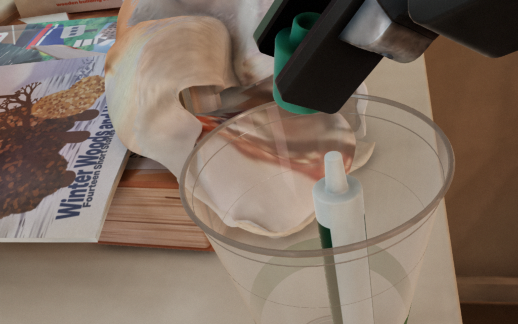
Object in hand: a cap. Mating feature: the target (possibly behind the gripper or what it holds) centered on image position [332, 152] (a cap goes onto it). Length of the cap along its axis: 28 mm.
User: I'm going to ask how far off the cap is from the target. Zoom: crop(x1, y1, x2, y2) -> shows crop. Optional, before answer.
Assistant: crop(230, 40, 370, 180)
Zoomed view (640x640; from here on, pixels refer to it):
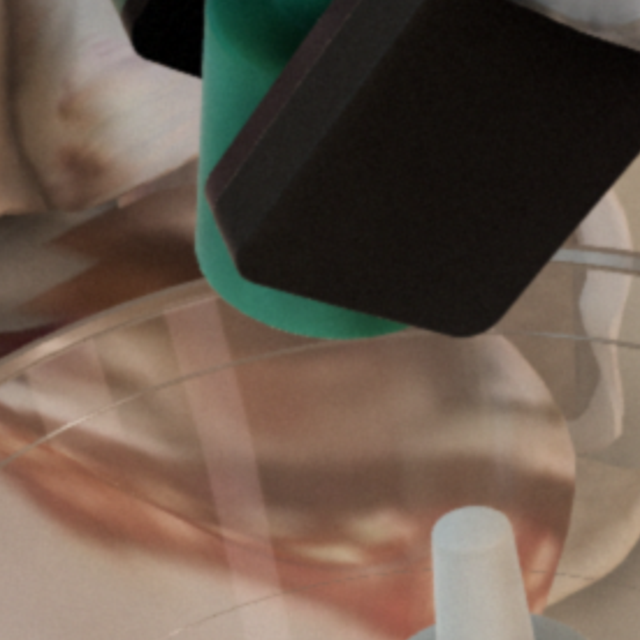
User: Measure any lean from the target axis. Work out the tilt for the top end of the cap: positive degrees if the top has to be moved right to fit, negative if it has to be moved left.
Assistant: -12°
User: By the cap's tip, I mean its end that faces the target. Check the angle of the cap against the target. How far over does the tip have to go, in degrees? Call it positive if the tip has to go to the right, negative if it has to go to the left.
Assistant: +12°
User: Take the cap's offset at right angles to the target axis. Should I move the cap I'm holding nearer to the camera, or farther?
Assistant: I should move it farther.
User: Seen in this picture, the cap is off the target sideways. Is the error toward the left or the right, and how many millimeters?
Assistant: Toward the left, 7.9 mm
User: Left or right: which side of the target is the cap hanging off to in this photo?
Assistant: left
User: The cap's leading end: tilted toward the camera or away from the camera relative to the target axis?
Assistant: away
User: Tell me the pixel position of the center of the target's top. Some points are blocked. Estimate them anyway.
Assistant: (470, 513)
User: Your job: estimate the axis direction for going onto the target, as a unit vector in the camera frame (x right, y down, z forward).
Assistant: [0.16, 0.81, 0.56]
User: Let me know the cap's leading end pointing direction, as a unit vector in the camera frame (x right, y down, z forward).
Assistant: [-0.05, 0.68, 0.73]
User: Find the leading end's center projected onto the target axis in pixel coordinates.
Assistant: (438, 219)
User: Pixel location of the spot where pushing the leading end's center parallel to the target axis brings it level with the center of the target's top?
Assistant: (368, 555)
